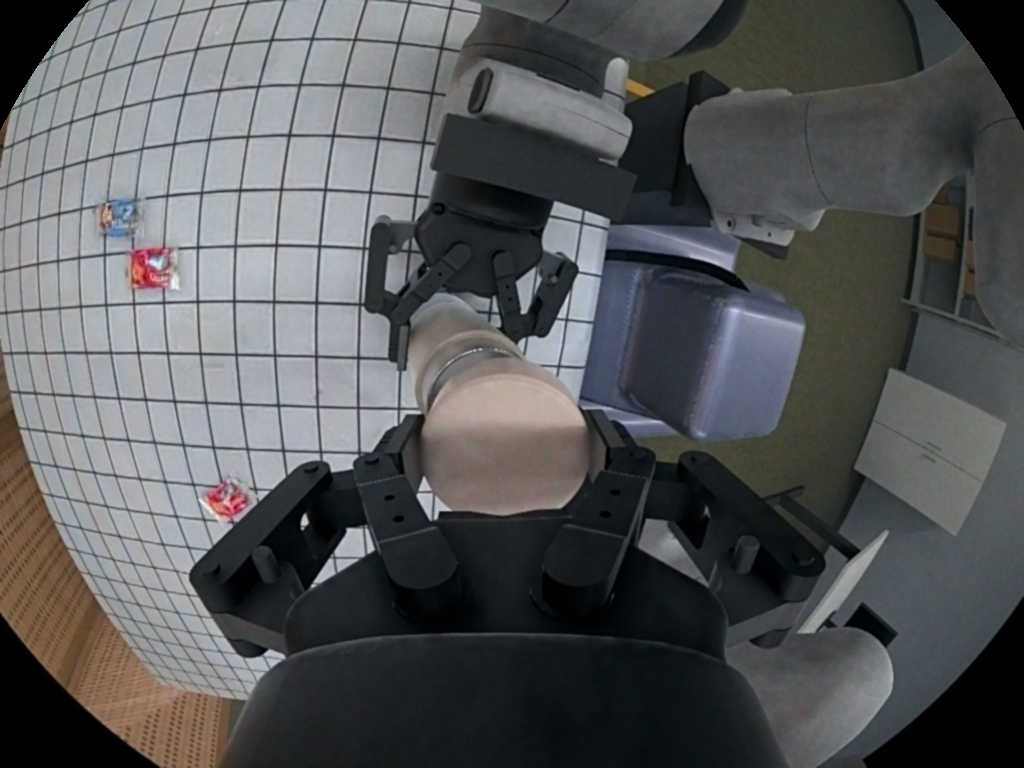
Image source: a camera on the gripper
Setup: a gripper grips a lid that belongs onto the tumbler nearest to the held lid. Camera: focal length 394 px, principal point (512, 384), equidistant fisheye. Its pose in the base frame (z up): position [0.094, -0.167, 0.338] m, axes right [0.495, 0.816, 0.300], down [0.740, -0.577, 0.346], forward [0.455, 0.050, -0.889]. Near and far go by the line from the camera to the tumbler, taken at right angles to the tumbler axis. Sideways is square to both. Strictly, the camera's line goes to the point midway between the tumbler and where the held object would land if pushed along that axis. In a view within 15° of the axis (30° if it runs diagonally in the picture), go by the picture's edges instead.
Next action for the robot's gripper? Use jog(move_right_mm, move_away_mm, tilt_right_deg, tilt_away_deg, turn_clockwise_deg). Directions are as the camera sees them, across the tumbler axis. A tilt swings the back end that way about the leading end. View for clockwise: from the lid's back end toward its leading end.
jog(-1.4, -1.0, 13, 11, 0)
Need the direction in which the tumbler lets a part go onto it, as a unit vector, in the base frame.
[0.00, 0.00, -1.00]
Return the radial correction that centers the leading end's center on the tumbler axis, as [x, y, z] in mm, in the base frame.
[-1.1, -1.3, 0.0]
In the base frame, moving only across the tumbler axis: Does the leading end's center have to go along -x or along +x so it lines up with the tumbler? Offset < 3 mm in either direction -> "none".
none
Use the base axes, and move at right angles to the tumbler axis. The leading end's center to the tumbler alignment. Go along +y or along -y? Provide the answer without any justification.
-y
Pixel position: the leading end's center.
(504, 431)
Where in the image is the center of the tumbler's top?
(484, 403)
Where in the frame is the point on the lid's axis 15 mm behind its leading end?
(504, 447)
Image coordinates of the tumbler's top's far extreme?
(510, 445)
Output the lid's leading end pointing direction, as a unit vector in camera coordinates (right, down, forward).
[-0.02, -0.30, 0.95]
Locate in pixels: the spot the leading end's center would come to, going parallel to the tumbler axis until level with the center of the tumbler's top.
(487, 403)
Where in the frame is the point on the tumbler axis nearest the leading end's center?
(501, 431)
